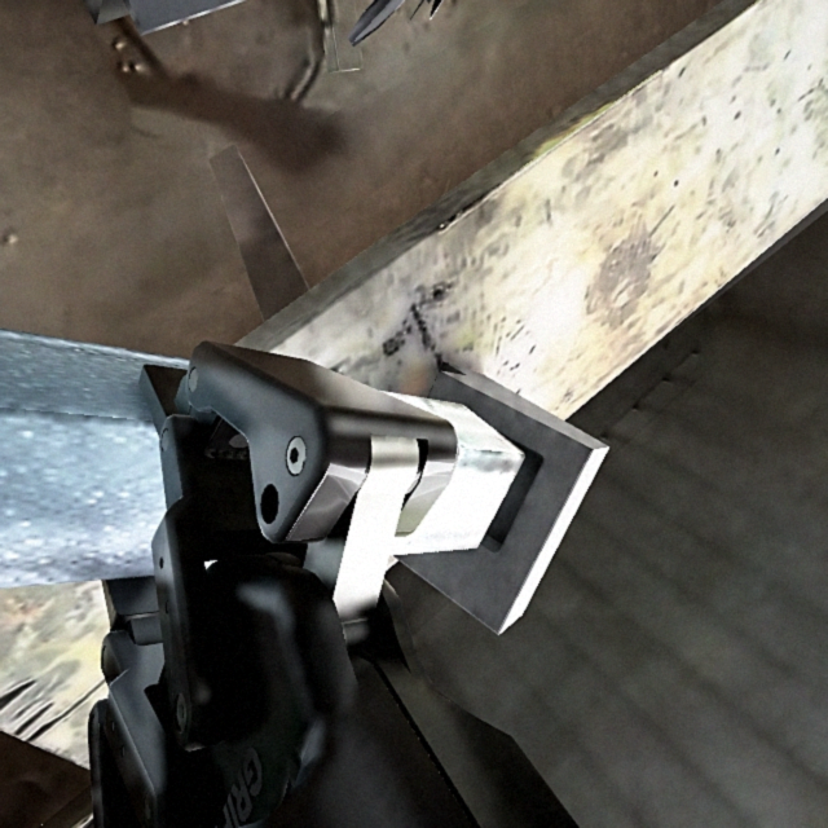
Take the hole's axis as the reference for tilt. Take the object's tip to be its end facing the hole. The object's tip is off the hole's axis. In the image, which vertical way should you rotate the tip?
Up

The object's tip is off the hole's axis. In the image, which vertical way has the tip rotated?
Down

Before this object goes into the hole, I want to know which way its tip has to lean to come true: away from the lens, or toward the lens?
Away from the lens

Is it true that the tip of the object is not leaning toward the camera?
No

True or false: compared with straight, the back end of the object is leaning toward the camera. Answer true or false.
false

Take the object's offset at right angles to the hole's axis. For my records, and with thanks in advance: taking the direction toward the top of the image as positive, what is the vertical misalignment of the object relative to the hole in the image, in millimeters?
+4 mm

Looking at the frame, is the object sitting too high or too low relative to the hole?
Too high

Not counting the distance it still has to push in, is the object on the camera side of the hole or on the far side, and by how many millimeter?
On the camera side, 2 mm.

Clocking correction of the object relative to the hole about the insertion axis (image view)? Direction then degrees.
CCW 4 deg

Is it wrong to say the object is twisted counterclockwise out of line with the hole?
Yes

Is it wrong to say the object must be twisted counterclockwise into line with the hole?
No
